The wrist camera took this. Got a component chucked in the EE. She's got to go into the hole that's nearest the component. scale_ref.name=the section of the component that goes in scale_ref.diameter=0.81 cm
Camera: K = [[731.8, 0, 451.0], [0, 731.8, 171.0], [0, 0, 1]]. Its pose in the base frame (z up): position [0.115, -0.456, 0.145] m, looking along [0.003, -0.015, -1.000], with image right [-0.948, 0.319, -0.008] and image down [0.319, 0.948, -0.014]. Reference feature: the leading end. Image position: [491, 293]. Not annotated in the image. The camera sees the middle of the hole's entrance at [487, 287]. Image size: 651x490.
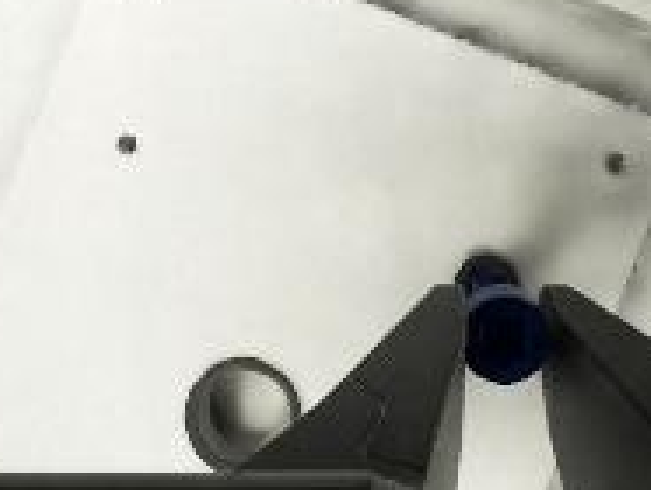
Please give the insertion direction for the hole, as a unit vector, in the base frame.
[0.00, 0.00, -1.00]
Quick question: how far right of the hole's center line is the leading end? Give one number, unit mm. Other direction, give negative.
0.8
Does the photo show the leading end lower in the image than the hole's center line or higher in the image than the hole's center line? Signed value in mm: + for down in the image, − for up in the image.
0.9
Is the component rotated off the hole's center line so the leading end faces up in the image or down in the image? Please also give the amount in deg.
Up, 4 degrees
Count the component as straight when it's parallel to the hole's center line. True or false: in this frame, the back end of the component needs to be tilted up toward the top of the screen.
True
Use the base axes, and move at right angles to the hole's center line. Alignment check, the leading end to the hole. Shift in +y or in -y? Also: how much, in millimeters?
-y, 1.2 mm
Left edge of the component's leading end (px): [468, 293]
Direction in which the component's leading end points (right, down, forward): [-0.01, -0.06, 1.00]
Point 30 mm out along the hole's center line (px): [495, 319]
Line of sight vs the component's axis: 14 degrees
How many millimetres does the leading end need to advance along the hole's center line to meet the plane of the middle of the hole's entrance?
Hard to tell when looking along the axis: roughly 0 to 12 mm. A side view would settle it.
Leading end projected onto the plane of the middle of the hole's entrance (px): [491, 292]
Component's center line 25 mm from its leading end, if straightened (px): [500, 320]
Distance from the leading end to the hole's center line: 1.3 mm
